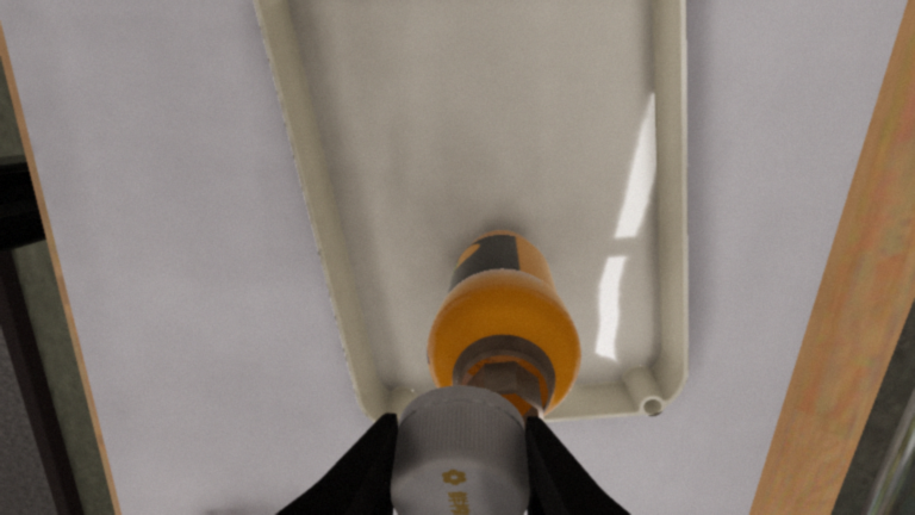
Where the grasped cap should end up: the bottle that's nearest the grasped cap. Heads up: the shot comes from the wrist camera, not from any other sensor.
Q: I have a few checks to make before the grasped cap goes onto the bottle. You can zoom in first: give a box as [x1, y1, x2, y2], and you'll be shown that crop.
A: [270, 175, 610, 515]
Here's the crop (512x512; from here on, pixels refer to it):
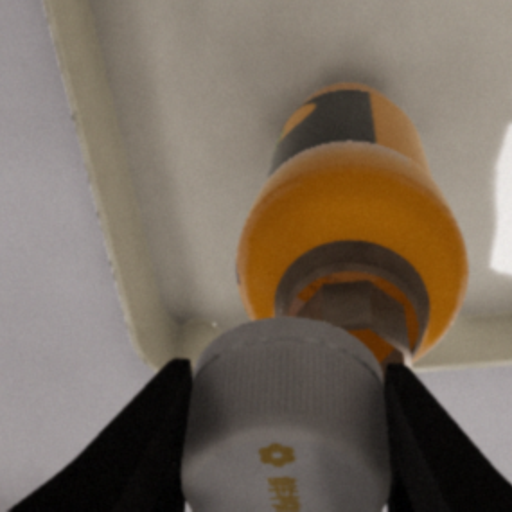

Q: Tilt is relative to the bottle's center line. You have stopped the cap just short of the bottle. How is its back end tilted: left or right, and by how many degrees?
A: Right, 3°

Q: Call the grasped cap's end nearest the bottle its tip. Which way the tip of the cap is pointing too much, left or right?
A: It points too much to the left.

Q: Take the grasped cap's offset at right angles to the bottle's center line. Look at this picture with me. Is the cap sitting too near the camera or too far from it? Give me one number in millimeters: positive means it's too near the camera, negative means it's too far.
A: +16.5 mm

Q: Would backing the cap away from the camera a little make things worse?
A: No

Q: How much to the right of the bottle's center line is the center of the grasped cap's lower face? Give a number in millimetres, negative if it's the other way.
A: -11.7

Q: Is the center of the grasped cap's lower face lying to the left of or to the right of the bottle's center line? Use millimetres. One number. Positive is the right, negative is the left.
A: -11.7

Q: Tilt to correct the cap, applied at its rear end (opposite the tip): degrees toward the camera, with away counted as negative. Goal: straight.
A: 13°

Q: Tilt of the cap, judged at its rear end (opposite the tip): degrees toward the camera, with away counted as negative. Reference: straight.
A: -13°

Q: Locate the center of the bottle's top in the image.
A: [352, 375]

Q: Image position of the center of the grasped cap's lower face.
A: [287, 383]

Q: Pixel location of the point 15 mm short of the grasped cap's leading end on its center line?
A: [285, 468]

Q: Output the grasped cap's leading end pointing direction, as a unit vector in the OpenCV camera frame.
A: [0.03, -0.52, 0.86]

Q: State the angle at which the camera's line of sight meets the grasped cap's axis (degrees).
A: 52°

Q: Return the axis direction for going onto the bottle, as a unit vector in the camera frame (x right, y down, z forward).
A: [0.08, -0.31, 0.95]

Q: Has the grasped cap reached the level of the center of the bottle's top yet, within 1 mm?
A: no

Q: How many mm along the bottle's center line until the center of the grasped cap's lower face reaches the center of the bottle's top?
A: 24.0 mm

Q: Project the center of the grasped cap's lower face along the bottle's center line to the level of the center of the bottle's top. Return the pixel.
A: [296, 301]

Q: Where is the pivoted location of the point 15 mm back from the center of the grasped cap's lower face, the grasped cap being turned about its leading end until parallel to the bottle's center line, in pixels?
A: [280, 452]
